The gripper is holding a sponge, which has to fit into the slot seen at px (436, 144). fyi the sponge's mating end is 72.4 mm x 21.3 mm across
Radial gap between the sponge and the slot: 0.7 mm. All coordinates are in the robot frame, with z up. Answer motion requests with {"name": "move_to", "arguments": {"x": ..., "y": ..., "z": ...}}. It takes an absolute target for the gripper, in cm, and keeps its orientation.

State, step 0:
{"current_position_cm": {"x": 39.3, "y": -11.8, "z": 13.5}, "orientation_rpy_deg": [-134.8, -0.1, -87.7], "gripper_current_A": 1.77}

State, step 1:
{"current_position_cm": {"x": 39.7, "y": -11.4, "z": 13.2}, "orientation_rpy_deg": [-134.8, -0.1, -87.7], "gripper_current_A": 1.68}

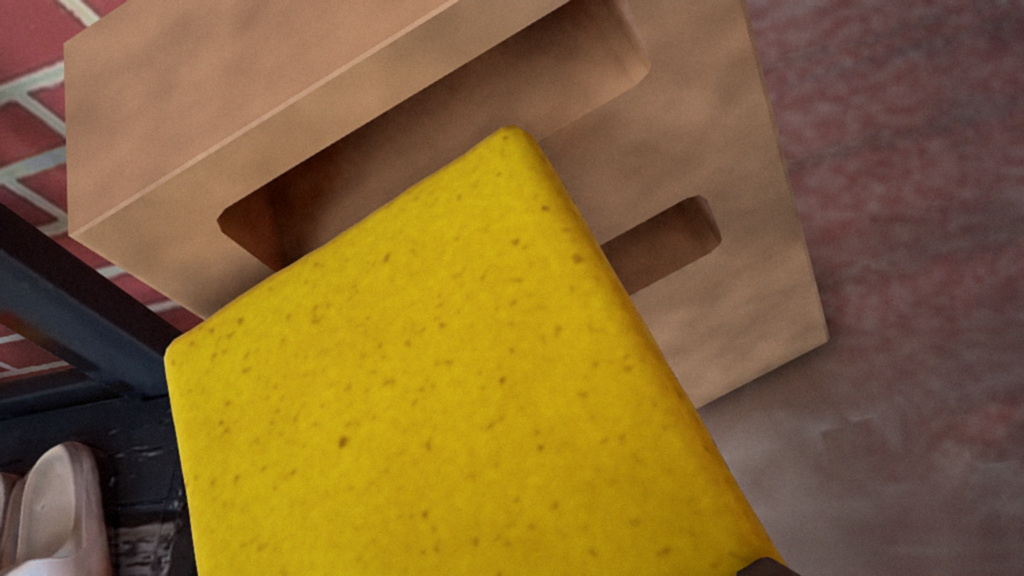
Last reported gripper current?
1.68 A
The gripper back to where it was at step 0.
{"name": "move_to", "arguments": {"x": 39.3, "y": -11.8, "z": 13.5}}
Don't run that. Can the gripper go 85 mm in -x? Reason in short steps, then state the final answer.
Now at {"x": 39.7, "y": -11.4, "z": 13.2}
Move by {"x": -8.5, "y": 0.0, "z": 0.0}
x: 39.7 - 8.5 = 31.2
y: -11.4 + 0.0 = -11.4
z: 13.2 + 0.0 = 13.2
So: {"name": "move_to", "arguments": {"x": 31.2, "y": -11.4, "z": 13.2}}
